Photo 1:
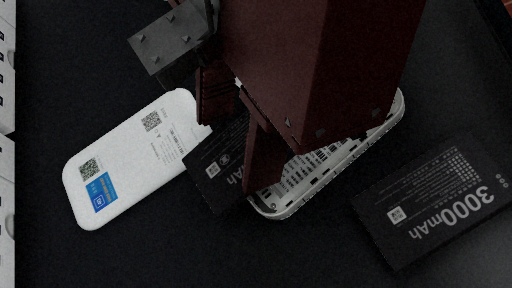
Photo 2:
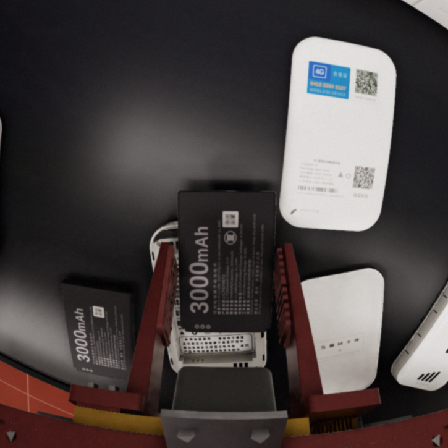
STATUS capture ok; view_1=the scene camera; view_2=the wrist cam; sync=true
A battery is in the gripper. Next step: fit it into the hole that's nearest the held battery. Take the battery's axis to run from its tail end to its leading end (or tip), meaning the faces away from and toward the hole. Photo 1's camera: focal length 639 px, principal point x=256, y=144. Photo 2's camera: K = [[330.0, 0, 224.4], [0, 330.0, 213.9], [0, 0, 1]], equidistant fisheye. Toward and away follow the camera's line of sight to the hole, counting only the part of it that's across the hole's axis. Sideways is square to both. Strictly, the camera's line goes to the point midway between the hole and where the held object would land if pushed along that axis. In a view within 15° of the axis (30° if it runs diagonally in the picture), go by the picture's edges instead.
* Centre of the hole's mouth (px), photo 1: x=306, y=127
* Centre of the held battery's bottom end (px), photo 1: x=250, y=149
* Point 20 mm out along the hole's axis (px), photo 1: x=295, y=111
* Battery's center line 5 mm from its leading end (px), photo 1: x=246, y=146
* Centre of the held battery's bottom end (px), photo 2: x=226, y=263
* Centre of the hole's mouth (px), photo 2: x=212, y=312
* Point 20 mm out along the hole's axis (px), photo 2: x=210, y=332
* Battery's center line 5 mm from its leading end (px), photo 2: x=226, y=265
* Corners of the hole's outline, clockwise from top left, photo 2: x=159, y=252, x=252, y=247, x=257, y=360, x=178, y=364
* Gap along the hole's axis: 5.5 mm
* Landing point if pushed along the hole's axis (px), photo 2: x=226, y=259
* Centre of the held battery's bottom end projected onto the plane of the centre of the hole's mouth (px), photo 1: x=253, y=153
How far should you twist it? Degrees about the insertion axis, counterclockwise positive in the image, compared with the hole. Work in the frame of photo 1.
+4.6
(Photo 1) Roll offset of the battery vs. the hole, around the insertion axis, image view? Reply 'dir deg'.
cw 4.6
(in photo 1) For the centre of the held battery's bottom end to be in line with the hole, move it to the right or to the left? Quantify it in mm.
33.7 mm right
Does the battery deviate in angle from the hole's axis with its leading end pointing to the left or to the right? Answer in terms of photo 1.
Right
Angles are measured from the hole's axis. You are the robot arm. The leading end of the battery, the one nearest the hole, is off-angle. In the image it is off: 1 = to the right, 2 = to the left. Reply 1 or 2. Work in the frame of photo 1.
1
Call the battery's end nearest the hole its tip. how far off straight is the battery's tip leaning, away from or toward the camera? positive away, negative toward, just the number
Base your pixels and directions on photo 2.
+7.5°
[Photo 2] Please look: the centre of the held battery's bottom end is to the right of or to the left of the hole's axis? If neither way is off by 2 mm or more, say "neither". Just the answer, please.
Right
